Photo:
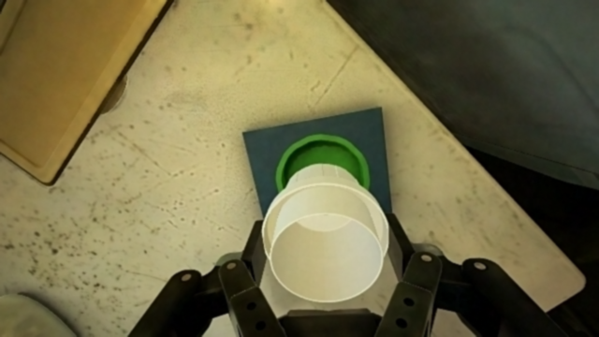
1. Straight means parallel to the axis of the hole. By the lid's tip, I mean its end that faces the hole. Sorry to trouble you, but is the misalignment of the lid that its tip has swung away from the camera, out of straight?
No
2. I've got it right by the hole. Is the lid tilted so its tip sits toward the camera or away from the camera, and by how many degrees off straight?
Tip toward the camera, 6°
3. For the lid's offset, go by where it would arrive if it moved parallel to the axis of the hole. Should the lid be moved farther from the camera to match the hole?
No
